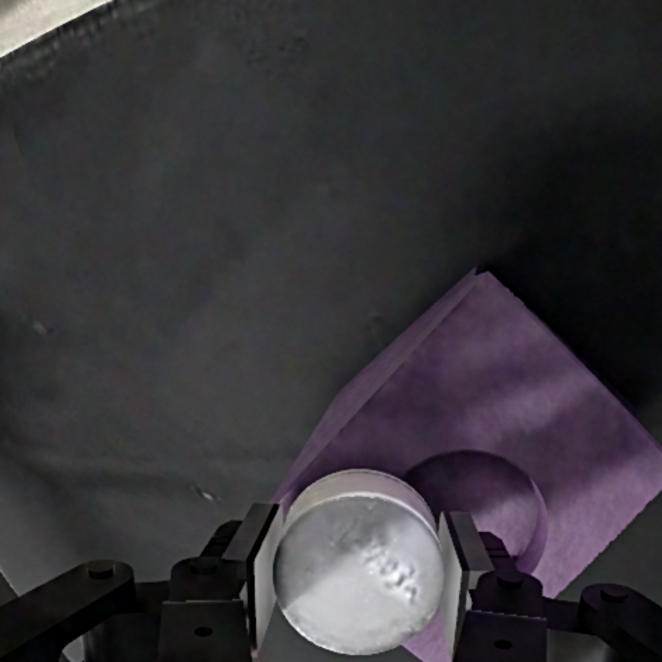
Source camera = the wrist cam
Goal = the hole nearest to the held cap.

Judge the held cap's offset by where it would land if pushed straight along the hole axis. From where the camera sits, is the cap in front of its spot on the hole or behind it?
behind
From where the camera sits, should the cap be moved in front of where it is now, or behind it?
in front
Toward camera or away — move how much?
1 mm toward the camera.
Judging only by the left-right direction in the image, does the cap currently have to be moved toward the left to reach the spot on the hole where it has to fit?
No
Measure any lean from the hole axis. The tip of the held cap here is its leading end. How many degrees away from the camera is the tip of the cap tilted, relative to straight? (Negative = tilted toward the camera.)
3.4°
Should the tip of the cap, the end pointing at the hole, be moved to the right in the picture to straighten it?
Yes
